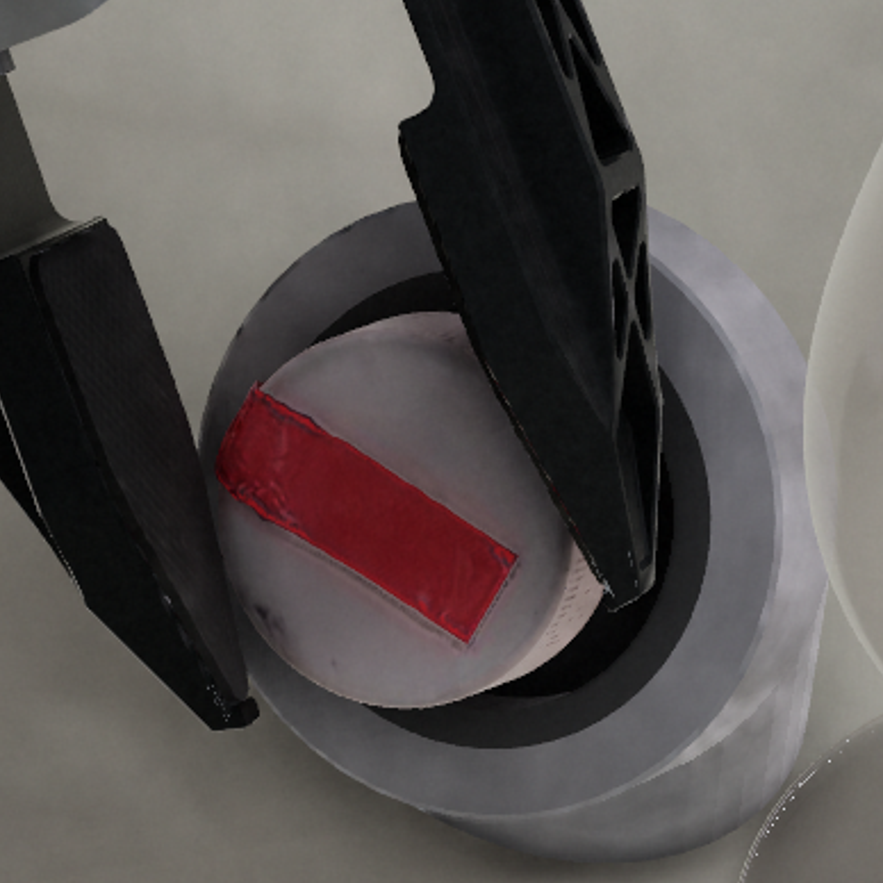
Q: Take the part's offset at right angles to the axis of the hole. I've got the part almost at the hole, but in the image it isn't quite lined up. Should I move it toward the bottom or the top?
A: bottom
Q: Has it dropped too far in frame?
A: No
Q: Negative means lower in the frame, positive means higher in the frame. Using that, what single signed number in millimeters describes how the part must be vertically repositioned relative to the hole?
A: -1.9 mm
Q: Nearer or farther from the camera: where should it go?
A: nearer
